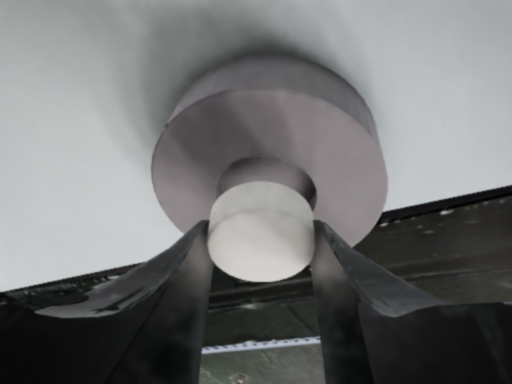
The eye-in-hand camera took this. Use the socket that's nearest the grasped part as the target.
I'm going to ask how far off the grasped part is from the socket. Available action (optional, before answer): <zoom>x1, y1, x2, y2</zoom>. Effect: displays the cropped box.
<zoom>160, 90, 360, 290</zoom>
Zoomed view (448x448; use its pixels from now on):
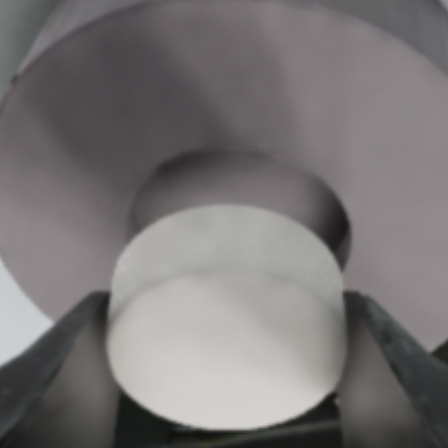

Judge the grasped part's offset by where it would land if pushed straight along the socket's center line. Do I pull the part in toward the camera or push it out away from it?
Push it out away from the camera, 2.2 mm.

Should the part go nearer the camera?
No

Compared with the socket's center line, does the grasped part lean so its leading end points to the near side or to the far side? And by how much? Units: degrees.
Far side, 2°

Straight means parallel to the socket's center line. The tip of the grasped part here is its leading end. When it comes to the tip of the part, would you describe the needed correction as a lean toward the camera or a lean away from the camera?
Toward
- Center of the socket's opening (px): (236, 239)
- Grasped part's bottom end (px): (227, 294)
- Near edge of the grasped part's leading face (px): (240, 204)
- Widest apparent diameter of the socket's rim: 228 px
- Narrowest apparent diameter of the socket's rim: 168 px
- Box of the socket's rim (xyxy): [124, 146, 350, 316]
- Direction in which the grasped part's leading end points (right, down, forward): [0.03, -0.64, 0.77]
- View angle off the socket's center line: 42°
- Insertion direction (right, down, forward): [0.12, -0.66, 0.74]
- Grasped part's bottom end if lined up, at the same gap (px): (226, 302)
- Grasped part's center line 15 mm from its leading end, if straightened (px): (218, 356)
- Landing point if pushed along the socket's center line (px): (237, 231)
